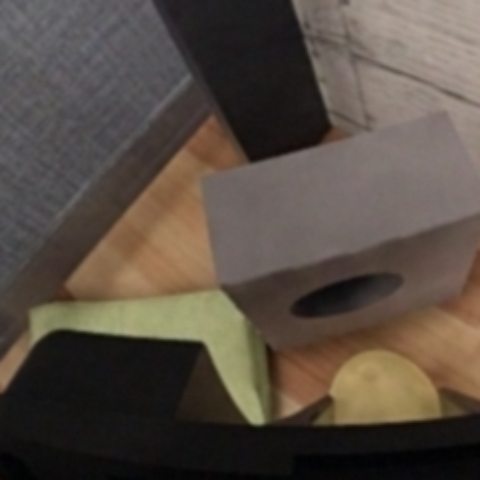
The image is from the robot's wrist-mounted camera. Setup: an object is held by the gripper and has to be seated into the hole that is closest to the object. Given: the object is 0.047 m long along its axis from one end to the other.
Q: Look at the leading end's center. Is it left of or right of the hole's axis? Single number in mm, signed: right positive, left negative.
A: -0.3

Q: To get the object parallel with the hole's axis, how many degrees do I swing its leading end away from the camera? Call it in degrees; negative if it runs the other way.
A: 6

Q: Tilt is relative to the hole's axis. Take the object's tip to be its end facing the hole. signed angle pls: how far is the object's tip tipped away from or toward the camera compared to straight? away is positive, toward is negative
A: -6°
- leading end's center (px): x=364, y=352
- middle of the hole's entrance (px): x=347, y=297
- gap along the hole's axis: 17.5 mm
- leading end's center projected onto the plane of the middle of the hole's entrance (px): x=347, y=300
